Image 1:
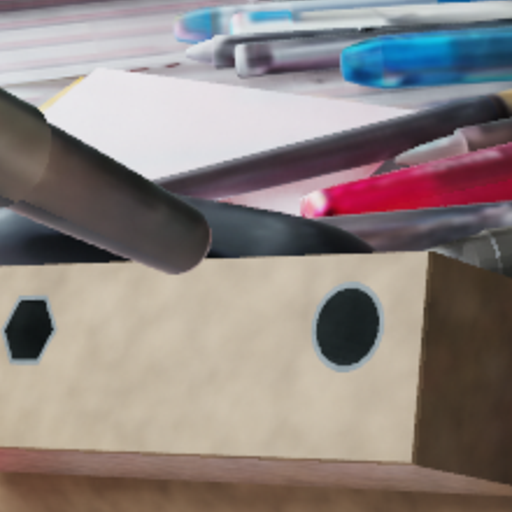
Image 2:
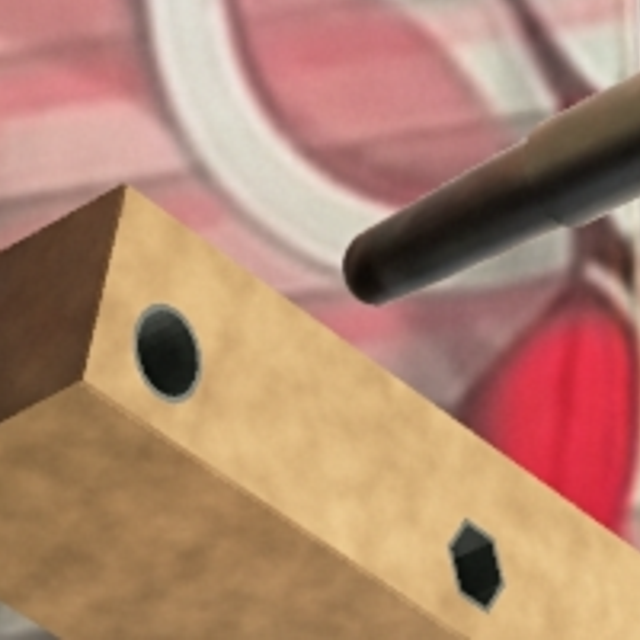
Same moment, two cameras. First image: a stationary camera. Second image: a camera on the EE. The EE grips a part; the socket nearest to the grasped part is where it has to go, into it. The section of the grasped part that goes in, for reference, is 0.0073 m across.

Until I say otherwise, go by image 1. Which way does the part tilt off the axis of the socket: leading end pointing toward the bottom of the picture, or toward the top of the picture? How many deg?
Down, 6°

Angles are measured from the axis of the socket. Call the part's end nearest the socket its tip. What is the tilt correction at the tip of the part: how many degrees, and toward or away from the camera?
3° toward the camera

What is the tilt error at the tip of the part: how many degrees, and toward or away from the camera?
3° away from the camera

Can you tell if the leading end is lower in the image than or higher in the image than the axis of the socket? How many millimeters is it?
Higher, 3.2 mm

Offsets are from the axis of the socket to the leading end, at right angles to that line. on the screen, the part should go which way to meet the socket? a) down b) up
a

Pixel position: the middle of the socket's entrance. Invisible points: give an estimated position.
(347, 326)

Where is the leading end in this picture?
(188, 244)

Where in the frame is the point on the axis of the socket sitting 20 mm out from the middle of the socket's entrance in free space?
(222, 291)

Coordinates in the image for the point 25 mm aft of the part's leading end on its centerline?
(13, 158)

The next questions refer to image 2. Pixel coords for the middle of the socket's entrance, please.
(167, 352)

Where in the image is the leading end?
(362, 274)

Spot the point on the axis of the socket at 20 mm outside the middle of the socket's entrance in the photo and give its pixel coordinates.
(322, 271)

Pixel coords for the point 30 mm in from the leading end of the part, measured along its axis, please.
(595, 157)

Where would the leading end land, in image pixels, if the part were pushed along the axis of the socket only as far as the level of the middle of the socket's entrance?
(157, 381)

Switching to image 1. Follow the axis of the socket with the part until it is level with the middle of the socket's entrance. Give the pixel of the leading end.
(354, 295)
